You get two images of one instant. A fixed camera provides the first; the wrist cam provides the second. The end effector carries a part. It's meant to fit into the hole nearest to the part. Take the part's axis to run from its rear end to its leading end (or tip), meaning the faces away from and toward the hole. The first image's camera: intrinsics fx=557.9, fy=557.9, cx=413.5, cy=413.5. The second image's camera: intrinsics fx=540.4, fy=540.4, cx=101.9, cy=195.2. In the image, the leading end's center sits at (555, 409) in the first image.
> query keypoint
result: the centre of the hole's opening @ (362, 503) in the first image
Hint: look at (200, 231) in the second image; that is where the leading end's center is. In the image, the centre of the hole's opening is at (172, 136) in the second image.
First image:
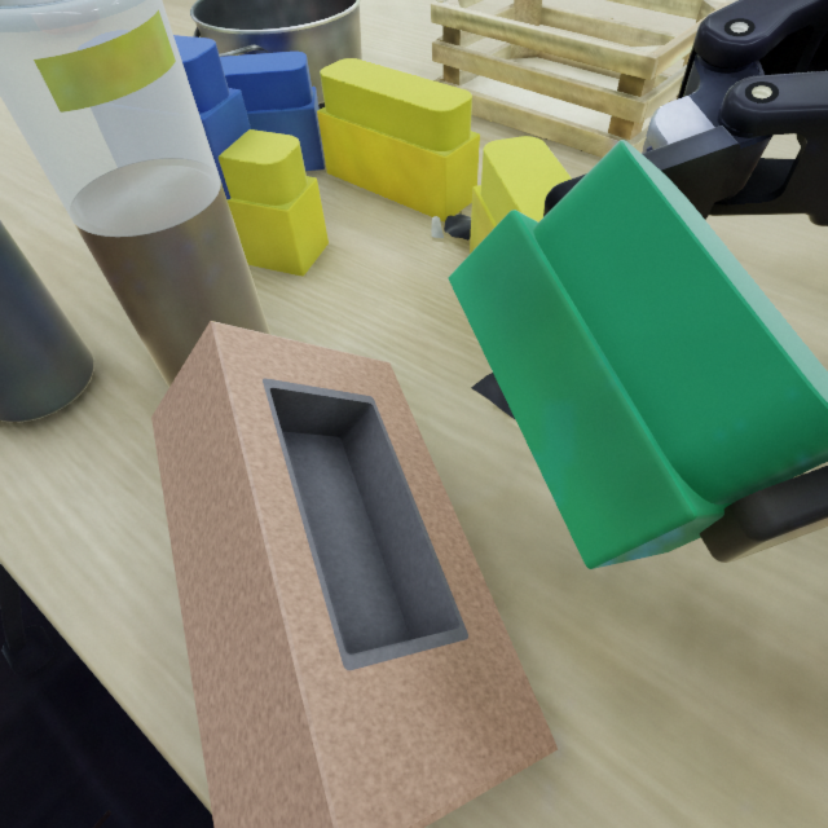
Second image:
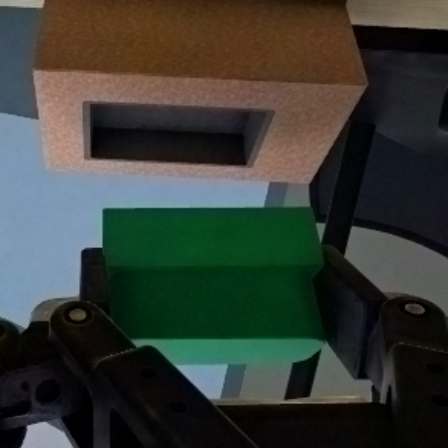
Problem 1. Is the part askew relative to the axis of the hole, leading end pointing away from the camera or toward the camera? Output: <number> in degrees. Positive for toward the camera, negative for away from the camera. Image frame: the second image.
+3
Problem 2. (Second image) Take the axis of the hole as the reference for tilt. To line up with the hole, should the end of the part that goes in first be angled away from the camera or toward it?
away
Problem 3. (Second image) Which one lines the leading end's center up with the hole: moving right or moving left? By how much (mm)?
Left, 8.3 mm
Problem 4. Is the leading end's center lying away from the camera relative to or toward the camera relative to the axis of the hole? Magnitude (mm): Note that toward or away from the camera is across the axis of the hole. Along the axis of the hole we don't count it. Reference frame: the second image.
Toward, 10.7 mm
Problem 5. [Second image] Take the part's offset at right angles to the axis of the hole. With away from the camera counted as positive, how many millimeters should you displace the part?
10.7 mm
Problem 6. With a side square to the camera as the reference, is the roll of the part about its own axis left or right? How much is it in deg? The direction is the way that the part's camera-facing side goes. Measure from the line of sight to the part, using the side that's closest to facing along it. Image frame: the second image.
Right, 11°
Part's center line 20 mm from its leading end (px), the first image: (639, 348)
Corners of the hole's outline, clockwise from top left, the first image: (268, 387), (372, 403), (461, 627), (346, 655)
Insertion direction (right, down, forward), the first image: [-0.61, 0.59, 0.53]
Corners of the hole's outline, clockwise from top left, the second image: (89, 103), (267, 112), (246, 165), (90, 158)
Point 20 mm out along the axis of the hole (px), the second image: (173, 178)
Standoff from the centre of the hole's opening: 48.7 mm
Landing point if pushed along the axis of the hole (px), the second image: (194, 117)
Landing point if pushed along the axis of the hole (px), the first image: (407, 526)
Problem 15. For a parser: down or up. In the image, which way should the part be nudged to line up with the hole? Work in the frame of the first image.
up
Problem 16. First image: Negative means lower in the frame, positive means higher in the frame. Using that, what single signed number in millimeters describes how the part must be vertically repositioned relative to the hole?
+11.3 mm
